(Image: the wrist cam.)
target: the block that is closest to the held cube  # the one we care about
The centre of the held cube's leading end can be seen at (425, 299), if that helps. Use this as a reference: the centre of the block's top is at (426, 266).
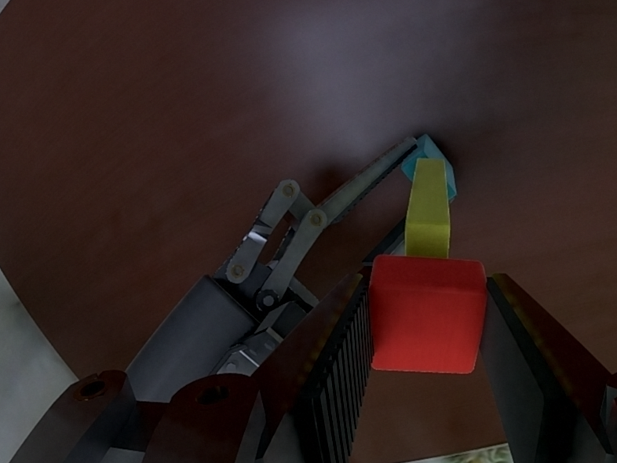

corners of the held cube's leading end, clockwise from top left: (374, 252), (484, 259), (468, 339), (374, 335)
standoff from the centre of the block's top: 12.6 mm
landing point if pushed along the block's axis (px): (425, 278)
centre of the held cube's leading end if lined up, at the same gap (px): (425, 286)
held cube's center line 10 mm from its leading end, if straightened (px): (425, 319)
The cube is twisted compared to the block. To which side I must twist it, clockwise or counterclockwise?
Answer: Counterclockwise
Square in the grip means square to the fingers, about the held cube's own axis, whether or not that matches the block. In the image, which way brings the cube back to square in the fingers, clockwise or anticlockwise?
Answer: anticlockwise
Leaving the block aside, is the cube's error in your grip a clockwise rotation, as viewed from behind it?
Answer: Yes
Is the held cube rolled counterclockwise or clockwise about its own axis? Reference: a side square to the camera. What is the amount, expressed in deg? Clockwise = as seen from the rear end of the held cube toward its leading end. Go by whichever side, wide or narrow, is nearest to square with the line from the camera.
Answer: 5 degrees clockwise
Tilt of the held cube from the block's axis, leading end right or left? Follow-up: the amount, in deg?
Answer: 1 degree left
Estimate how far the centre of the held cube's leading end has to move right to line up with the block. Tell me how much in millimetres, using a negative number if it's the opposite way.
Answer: 0.0
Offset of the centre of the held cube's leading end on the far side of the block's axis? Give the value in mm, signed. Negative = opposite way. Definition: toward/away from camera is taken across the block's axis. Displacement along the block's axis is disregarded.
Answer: 4.3
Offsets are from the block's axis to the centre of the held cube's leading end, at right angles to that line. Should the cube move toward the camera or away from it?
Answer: toward
